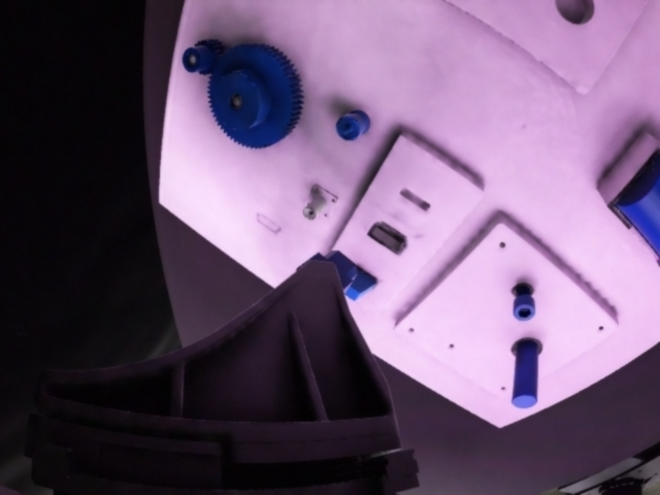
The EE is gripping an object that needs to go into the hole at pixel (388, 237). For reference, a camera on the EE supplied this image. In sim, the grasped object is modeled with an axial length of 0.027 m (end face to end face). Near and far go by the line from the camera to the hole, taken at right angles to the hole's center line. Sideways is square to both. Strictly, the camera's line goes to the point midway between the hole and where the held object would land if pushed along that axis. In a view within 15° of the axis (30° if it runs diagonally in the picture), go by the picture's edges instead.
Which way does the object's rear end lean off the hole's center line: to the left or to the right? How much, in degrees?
left, 11°

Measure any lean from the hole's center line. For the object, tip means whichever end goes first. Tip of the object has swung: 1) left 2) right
2
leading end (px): (343, 263)
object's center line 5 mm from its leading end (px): (338, 267)
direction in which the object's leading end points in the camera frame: [0.56, -0.42, 0.71]
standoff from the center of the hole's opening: 33.0 mm
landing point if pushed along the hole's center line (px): (366, 229)
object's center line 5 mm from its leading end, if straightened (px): (339, 269)
